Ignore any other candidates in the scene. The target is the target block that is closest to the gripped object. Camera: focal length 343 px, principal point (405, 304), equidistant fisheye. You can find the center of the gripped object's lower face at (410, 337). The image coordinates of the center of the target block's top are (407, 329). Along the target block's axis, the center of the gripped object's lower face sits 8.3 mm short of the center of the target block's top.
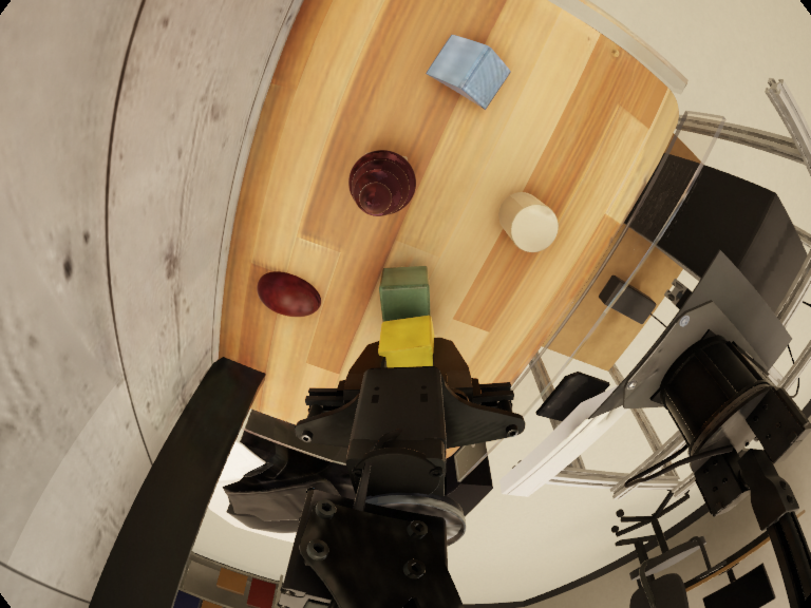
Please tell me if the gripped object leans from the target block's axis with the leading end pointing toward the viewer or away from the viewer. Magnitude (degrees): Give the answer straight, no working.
1° toward
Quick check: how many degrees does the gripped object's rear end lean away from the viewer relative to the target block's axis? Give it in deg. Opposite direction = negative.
1
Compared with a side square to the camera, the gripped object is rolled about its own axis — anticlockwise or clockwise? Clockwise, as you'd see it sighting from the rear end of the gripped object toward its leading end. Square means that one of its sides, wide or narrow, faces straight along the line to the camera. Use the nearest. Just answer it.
Anticlockwise
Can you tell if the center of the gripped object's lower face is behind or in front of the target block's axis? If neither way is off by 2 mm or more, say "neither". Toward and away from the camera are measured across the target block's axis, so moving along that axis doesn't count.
neither
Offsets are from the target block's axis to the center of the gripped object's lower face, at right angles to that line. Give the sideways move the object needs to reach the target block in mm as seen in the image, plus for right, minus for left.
-2.2 mm
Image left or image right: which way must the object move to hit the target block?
Image left
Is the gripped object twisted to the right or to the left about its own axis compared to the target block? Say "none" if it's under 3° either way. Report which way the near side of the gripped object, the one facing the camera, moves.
Left
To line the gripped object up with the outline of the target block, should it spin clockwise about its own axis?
Yes
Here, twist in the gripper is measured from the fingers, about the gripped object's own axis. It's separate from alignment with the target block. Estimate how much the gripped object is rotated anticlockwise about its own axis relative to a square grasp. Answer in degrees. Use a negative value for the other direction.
7
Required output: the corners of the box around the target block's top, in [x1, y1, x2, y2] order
[378, 285, 431, 367]
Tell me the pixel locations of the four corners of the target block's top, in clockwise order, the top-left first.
(378, 287), (429, 285), (431, 365), (388, 367)
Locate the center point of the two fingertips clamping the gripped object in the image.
(410, 353)
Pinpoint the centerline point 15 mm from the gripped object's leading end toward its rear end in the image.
(410, 353)
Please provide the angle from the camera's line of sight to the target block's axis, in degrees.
35
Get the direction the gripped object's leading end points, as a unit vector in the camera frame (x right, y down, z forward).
[0.02, -0.52, 0.85]
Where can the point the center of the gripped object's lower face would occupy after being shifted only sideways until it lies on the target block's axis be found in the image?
(406, 337)
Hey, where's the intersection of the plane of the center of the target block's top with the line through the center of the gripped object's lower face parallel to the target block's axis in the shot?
(410, 329)
